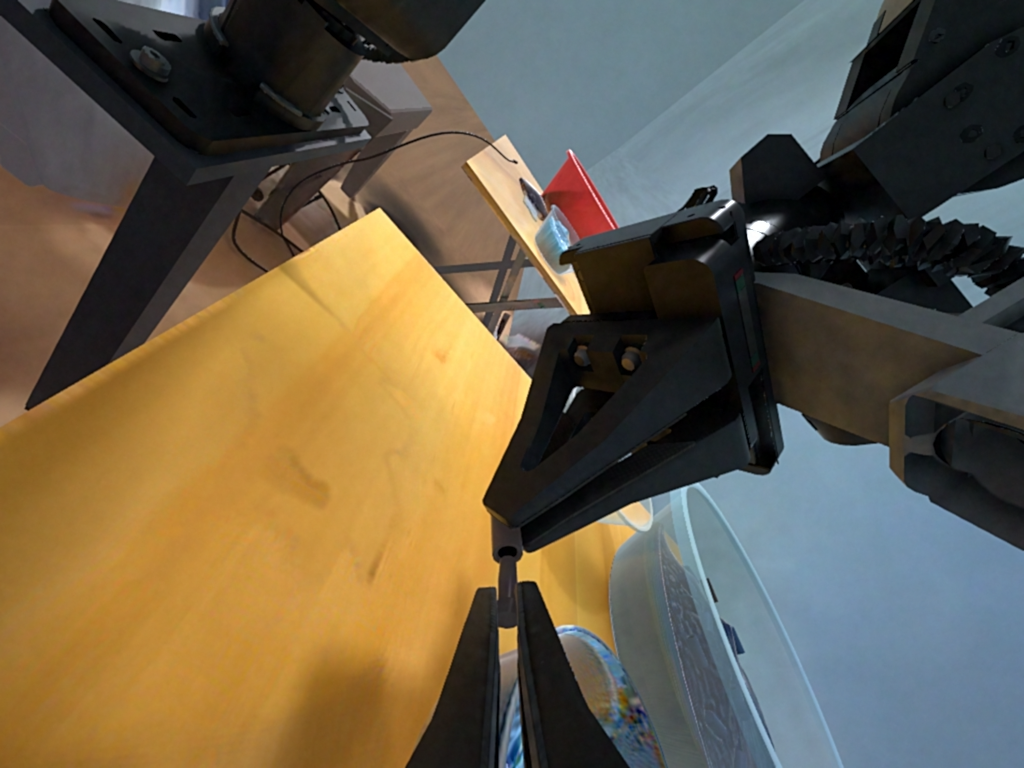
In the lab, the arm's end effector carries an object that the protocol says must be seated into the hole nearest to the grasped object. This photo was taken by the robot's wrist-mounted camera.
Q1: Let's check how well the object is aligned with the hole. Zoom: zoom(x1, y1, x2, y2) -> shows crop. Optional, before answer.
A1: zoom(460, 530, 590, 660)
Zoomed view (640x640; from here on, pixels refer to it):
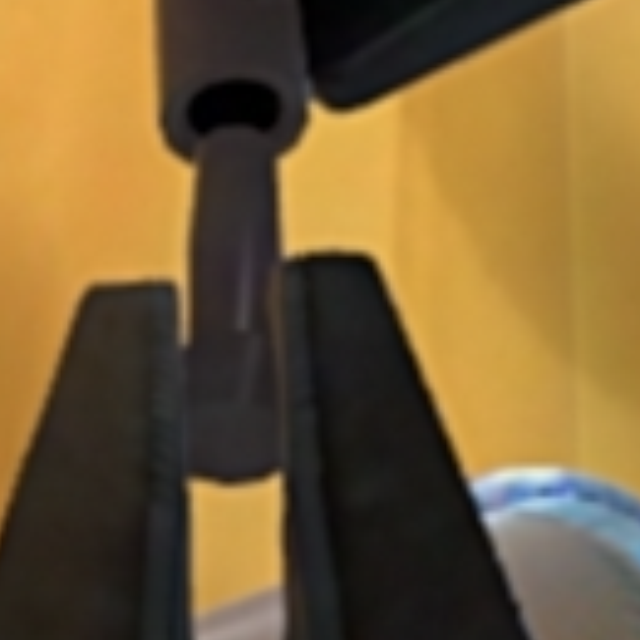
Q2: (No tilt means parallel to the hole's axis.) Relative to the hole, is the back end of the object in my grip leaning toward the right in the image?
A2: No
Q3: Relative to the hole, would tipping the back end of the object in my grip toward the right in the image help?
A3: Yes
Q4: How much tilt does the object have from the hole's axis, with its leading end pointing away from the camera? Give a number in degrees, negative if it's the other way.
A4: -2
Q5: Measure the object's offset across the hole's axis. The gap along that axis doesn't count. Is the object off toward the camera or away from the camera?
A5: away from the camera
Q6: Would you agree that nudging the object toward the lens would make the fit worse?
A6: No
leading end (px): [236, 155]
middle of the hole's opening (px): [235, 119]
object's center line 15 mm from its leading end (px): [231, 424]
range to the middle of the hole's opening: 11.3 cm
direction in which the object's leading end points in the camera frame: [0.01, -0.44, 0.90]
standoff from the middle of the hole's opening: 1.1 mm
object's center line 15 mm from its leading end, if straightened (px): [252, 417]
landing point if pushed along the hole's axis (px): [235, 139]
